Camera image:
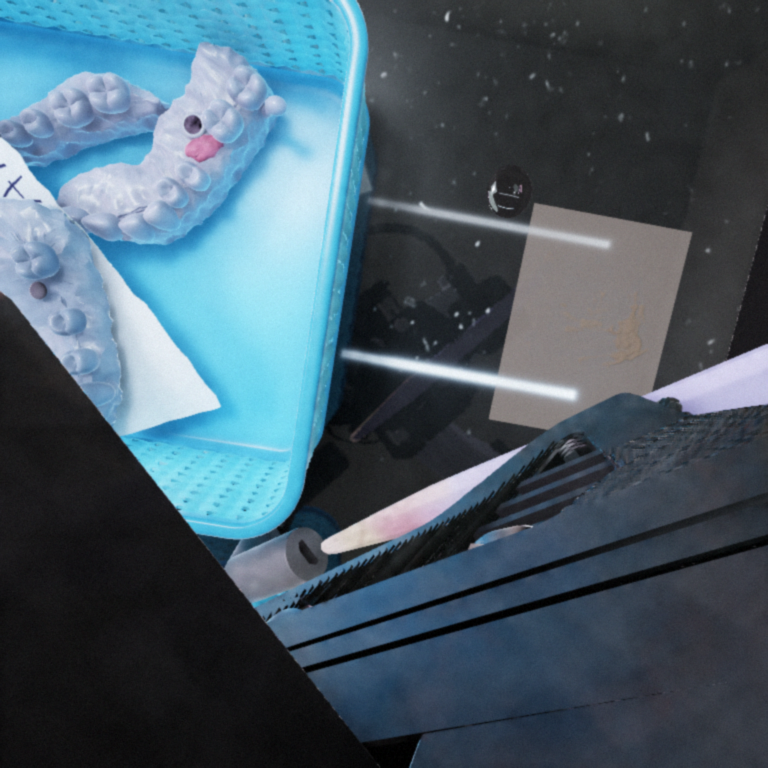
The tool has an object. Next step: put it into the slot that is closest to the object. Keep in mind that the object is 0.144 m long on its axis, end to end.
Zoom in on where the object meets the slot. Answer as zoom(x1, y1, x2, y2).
zoom(220, 440, 410, 630)
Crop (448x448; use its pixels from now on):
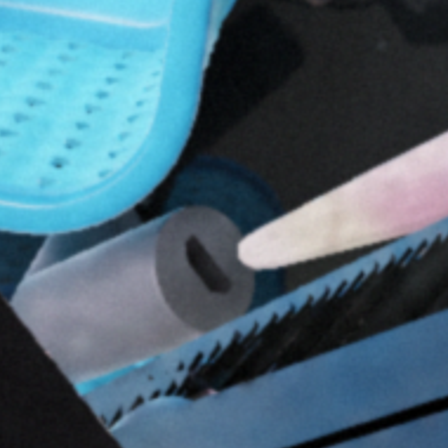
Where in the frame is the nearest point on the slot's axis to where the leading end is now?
[260, 246]
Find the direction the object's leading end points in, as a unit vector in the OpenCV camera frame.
[-0.68, 0.41, 0.61]
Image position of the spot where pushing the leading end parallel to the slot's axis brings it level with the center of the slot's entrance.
[188, 280]
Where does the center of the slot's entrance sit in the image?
[206, 267]
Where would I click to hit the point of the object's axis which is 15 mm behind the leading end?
[335, 223]
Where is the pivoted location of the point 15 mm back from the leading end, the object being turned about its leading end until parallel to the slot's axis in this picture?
[338, 220]
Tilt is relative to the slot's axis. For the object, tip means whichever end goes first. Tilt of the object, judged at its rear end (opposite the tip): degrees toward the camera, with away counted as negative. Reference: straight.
2°
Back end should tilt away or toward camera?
away
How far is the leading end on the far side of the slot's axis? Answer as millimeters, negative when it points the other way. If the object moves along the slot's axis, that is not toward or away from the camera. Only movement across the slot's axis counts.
-3
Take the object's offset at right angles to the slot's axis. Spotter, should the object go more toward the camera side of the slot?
No
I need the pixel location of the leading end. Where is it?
[242, 258]
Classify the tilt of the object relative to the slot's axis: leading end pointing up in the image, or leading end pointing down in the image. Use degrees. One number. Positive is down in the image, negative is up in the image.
-1
